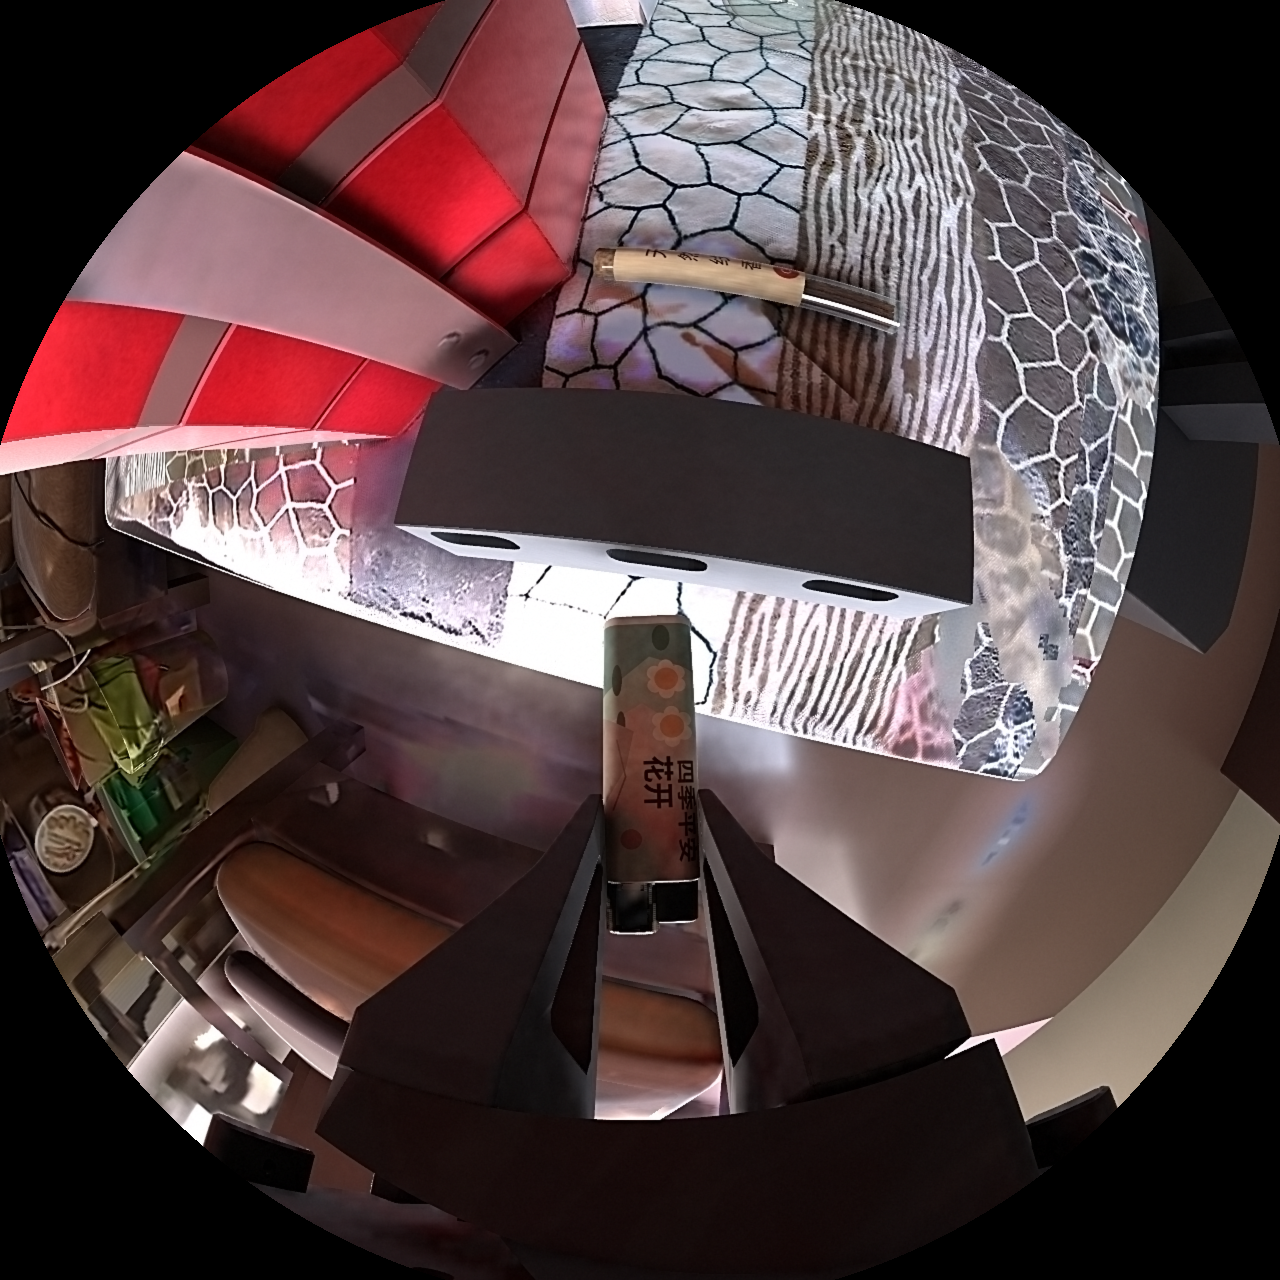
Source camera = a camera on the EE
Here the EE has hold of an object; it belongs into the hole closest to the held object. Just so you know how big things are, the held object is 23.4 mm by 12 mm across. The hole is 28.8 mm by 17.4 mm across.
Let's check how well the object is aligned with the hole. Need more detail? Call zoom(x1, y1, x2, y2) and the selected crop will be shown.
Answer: zoom(340, 420, 820, 900)
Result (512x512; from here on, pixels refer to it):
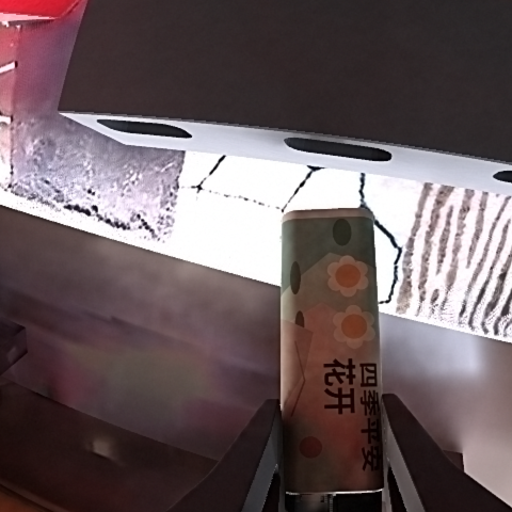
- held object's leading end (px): (327, 216)
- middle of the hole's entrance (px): (338, 149)
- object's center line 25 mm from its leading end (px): (329, 312)
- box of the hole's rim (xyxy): [283, 137, 391, 161]
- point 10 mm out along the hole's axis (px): (332, 186)
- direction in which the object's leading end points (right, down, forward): [-0.02, -0.93, 0.36]
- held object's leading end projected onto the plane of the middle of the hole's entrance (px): (337, 147)
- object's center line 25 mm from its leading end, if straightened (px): (312, 312)
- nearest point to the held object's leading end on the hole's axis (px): (327, 217)

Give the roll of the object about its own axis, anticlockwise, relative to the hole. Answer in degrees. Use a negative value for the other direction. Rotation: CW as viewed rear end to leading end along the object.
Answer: -1

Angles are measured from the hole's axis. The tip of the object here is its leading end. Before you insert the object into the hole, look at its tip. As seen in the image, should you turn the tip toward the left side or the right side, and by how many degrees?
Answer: The right side, 9 degrees

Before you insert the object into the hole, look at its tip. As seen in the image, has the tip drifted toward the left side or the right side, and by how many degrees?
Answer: The left side, 9 degrees

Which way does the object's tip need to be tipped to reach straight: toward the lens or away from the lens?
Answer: Toward the lens, by 20°.

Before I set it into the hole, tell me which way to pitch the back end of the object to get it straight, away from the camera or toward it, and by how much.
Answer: Away from the camera by 20°

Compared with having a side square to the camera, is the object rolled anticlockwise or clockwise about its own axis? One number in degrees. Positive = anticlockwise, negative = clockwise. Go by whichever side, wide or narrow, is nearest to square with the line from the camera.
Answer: 2
